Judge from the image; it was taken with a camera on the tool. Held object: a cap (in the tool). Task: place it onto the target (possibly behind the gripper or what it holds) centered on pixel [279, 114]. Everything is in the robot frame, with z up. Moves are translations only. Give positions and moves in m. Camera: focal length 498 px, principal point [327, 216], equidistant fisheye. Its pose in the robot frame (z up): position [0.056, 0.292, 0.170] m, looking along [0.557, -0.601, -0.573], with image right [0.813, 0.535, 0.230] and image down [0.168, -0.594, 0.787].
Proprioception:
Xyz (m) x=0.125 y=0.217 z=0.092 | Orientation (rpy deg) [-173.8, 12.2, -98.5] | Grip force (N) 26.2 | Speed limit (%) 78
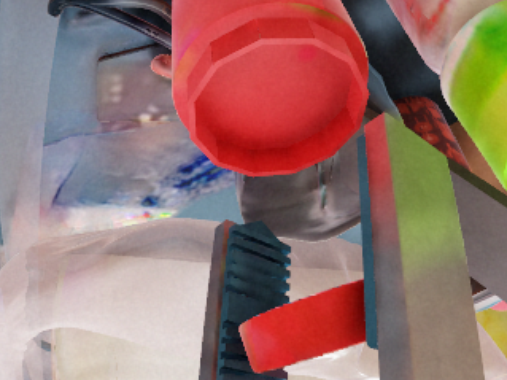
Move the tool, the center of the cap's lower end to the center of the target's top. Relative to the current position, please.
x=-0.022 y=0.023 z=-0.031
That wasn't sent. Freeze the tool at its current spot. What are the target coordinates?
x=0.125 y=0.217 z=0.092
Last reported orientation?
[-173.8, 12.2, -98.5]
